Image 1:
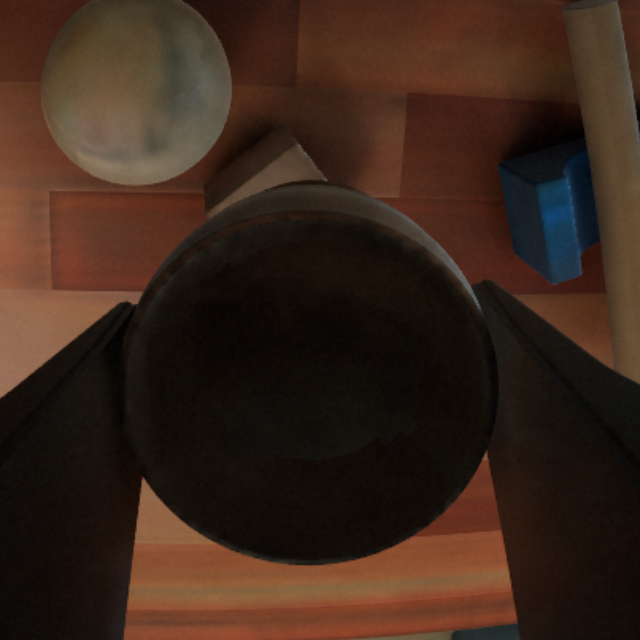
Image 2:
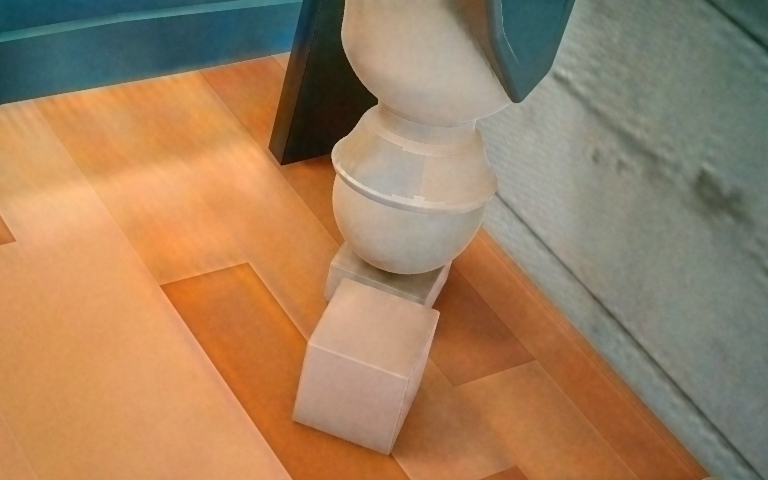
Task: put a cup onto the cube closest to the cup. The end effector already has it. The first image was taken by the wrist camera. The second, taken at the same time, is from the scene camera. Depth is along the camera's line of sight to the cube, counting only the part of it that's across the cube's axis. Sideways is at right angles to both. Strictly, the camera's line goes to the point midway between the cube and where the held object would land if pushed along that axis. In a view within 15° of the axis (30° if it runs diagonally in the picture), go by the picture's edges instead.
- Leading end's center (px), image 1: (311,289)
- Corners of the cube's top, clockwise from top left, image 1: (204,213), (297,142), (366,234), (275,301)
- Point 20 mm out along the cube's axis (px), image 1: (297,248)
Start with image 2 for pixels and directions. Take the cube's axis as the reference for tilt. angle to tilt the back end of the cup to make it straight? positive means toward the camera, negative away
+11°
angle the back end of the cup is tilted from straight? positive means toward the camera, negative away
-11°
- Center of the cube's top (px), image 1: (286,224)
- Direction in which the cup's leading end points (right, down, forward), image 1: [0.07, -0.17, 0.98]
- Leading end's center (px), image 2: (413,175)
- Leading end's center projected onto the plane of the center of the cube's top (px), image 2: (377,321)
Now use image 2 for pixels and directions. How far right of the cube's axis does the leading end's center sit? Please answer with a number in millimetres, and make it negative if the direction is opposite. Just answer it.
+0.3
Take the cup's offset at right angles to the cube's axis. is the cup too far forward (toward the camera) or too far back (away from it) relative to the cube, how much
too far back, 1.9 mm
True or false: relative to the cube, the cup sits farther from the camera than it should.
True
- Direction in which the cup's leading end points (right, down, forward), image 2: [-0.18, 0.86, 0.47]
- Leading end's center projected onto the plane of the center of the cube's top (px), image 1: (281,218)
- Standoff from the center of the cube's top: 49.7 mm
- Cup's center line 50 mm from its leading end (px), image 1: (307,382)
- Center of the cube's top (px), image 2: (375,326)
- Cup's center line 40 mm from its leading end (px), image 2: (445,24)
